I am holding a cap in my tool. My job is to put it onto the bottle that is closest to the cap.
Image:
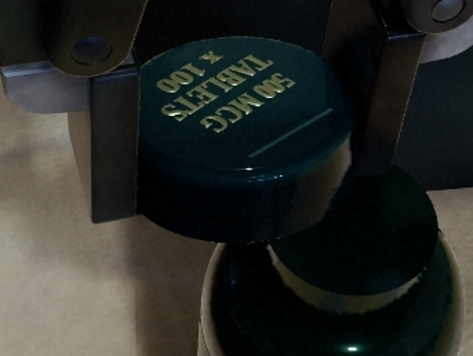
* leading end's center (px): (238, 166)
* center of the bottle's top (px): (351, 220)
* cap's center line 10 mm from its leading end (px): (237, 119)
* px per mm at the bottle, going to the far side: 4.7
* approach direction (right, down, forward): [-0.12, 0.60, 0.79]
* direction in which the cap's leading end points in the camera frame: [-0.03, 0.77, 0.64]
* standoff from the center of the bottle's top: 6.6 mm
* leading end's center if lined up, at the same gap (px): (356, 198)
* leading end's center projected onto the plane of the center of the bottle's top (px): (236, 189)
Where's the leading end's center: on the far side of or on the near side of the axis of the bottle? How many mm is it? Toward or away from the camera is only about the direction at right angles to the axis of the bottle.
2.9 mm to the far side
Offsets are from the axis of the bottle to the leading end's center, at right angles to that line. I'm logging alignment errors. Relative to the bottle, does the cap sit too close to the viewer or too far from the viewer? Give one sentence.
It sits too far from the viewer.
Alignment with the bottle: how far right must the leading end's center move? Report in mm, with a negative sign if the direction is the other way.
20.5
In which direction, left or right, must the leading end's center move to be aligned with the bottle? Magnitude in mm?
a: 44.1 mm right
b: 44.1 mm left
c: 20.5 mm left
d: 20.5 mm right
d
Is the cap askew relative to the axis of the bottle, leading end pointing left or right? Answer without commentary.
right
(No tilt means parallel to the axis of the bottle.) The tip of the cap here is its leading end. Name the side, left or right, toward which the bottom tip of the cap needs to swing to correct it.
left
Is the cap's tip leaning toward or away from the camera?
It's leaning toward the camera.
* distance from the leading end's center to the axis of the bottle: 20.7 mm
